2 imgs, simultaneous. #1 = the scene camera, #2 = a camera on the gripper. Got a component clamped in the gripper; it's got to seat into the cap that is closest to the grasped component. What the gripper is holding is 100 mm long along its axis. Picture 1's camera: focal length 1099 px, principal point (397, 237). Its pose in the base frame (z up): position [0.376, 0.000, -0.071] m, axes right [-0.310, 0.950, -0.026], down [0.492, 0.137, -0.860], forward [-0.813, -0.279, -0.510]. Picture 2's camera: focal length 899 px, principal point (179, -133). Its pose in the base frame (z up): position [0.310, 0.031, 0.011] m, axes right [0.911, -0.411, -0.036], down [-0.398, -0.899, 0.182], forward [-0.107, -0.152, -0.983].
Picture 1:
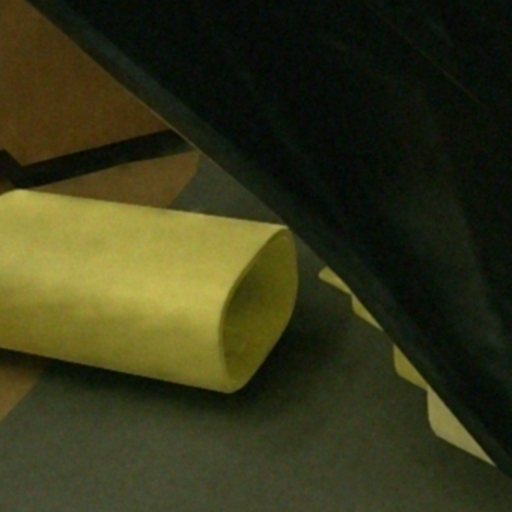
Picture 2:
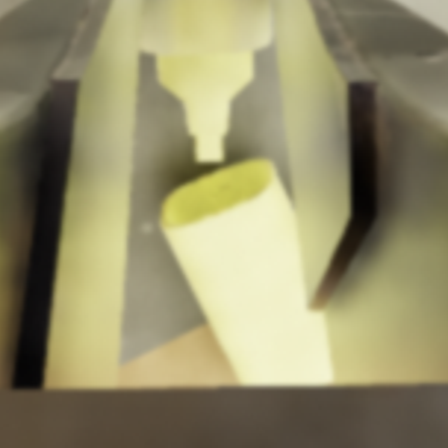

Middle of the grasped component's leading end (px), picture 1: (332, 267)
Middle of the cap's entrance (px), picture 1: (261, 307)
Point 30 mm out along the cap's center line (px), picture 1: (493, 346)
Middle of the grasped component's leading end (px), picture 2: (209, 159)
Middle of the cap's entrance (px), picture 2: (216, 192)
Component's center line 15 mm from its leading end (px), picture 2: (205, 80)
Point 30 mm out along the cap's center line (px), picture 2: (151, 57)
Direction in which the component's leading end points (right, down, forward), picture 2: [0.05, 0.98, 0.17]
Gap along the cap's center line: 12 mm
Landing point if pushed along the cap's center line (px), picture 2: (235, 215)
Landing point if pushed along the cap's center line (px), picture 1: (239, 253)
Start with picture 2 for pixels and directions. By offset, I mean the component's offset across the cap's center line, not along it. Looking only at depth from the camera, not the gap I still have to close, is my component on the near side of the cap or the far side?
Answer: It's on the near side.
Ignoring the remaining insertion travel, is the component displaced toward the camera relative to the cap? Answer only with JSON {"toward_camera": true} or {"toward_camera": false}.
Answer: {"toward_camera": true}
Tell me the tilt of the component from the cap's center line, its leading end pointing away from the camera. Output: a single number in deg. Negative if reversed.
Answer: 5
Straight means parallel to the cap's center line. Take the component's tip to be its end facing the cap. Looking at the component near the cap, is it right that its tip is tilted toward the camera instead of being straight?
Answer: No
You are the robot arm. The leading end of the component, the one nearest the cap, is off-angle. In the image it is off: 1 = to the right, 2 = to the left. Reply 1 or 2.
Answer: 2
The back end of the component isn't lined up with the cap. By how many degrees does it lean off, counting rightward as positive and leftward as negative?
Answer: +21°
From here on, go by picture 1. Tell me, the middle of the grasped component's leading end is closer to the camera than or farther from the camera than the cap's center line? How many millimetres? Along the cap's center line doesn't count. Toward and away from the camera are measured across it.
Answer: 9 mm closer
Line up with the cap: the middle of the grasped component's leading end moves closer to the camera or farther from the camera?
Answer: Farther
